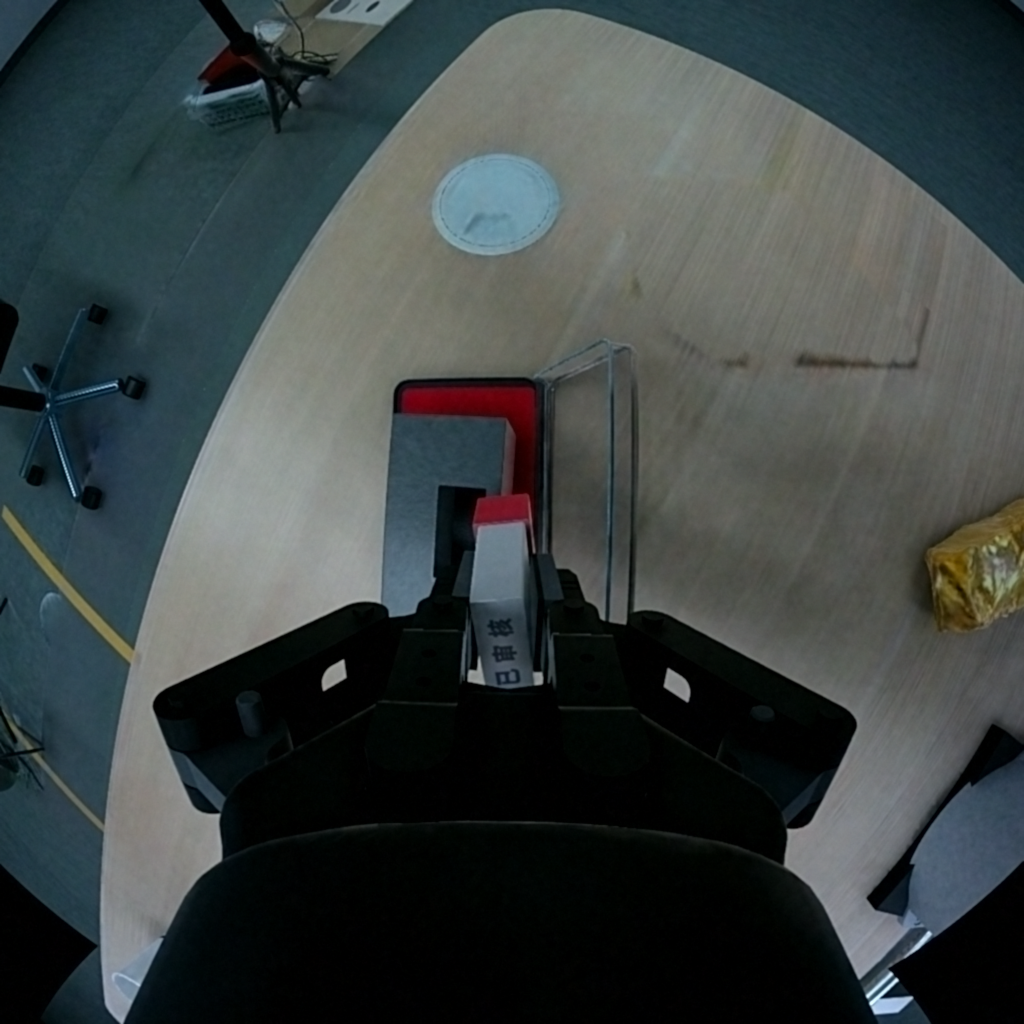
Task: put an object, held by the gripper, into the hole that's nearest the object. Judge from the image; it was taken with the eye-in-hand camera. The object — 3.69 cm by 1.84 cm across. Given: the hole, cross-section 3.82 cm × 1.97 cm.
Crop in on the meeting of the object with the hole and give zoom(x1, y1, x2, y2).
zoom(350, 390, 620, 660)
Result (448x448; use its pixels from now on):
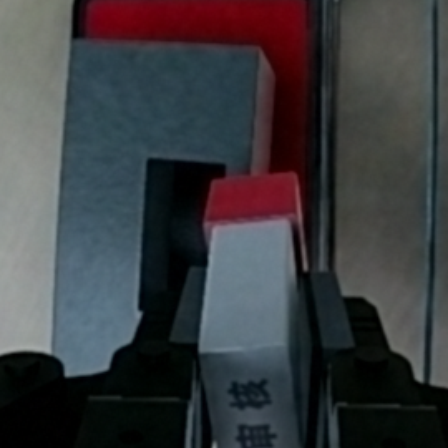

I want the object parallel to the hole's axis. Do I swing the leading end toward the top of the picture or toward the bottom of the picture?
down

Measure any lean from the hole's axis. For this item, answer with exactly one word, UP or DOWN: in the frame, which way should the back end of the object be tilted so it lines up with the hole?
UP

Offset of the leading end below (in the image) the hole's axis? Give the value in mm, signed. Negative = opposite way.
1.7

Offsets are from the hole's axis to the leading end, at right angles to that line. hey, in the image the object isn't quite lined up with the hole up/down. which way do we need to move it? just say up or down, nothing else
up

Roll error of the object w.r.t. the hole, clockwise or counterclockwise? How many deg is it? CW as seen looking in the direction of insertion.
counterclockwise, 9°
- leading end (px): [263, 251]
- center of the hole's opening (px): [181, 238]
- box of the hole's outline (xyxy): [137, 157, 226, 319]
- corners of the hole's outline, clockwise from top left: [146, 157], [226, 162], [216, 319], [137, 312]
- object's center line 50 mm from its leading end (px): [258, 384]
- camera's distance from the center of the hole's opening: 20.8 cm
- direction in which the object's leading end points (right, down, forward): [0.01, -0.40, 0.91]
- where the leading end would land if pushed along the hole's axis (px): [268, 246]
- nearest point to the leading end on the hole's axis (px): [168, 243]
